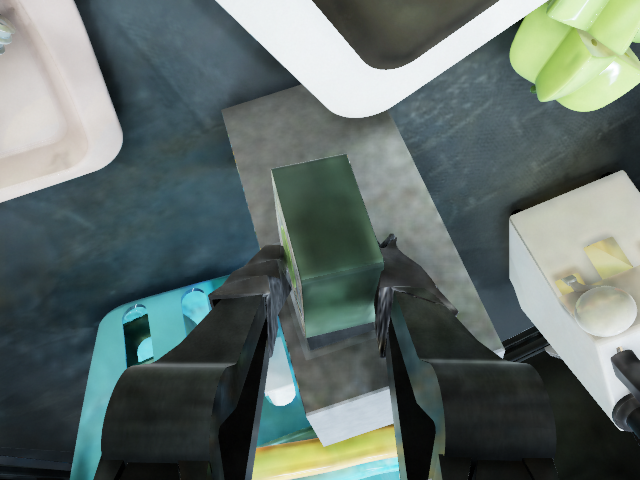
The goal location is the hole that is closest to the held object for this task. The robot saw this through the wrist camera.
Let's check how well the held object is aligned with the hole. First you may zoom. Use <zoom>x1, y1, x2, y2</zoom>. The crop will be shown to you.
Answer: <zoom>240, 170, 470, 400</zoom>
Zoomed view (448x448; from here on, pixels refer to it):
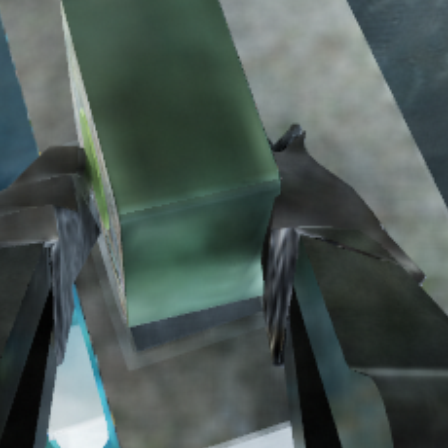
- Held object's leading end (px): [166, 210]
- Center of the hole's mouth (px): [168, 227]
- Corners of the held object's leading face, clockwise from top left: [76, 129], [200, 102], [263, 298], [127, 331]
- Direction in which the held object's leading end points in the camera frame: [0.01, 0.52, 0.86]
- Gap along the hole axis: 0.5 cm
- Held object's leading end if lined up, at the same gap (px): [163, 212]
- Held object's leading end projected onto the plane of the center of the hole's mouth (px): [170, 225]

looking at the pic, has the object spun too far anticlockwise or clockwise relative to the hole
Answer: clockwise

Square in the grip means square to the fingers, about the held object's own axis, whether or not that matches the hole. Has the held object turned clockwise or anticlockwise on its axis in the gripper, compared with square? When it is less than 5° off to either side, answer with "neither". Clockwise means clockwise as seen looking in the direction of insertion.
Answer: Anticlockwise

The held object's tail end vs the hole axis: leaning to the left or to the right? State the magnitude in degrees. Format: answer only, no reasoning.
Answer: 7° right

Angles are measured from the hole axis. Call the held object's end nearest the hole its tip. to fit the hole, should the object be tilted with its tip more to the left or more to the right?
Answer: right

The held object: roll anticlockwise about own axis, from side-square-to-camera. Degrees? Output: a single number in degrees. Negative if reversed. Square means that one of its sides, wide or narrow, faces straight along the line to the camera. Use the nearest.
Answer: 14

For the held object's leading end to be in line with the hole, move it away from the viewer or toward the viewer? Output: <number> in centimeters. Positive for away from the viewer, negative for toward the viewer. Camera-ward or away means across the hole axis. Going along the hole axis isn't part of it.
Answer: 0.0

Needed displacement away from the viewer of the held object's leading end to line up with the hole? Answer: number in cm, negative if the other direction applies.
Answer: 0.0
